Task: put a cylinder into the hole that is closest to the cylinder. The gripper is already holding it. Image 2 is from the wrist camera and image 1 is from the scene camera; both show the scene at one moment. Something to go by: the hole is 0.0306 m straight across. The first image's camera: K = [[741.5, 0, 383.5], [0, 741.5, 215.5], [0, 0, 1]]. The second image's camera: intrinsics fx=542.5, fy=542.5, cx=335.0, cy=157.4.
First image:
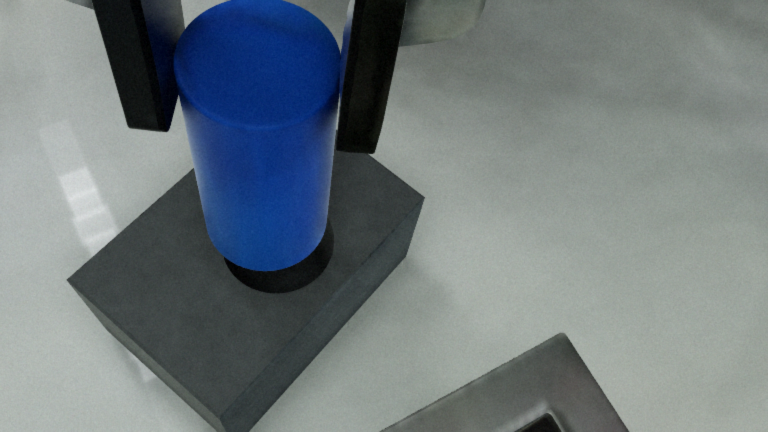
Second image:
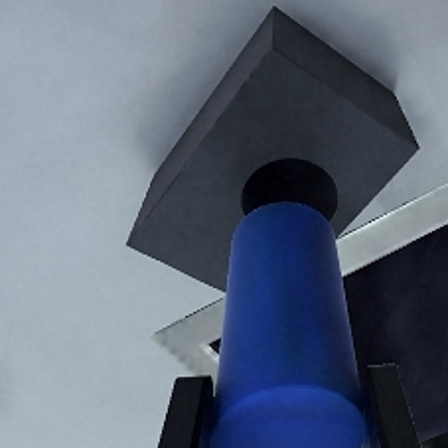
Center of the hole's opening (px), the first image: (278, 240)
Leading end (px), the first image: (267, 217)
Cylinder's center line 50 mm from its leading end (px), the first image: (261, 95)
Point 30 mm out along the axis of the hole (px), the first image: (274, 189)
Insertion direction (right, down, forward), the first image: [-0.10, 0.43, 0.90]
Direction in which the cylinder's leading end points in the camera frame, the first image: [-0.12, 0.46, 0.88]
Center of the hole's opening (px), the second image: (289, 200)
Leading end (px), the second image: (283, 245)
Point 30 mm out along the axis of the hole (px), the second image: (291, 263)
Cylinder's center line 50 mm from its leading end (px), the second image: (289, 391)
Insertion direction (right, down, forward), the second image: [-0.08, -0.49, 0.87]
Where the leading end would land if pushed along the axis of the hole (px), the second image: (283, 207)
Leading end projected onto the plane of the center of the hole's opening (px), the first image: (270, 247)
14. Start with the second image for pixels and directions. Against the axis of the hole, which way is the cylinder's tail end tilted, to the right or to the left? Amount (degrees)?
Right, 1.2 deg
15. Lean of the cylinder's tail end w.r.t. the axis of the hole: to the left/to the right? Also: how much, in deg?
Right, 1.2 deg
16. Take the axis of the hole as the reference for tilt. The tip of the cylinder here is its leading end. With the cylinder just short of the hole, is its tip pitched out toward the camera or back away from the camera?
Back away from the camera
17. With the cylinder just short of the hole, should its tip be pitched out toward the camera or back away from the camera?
Out toward the camera
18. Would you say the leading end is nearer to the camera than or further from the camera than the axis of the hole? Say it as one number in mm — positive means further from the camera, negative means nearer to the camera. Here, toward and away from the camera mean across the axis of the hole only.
2.4
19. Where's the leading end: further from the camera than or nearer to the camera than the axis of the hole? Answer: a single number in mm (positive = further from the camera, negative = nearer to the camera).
2.4
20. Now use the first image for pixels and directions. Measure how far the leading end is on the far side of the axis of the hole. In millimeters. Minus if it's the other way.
-1.9
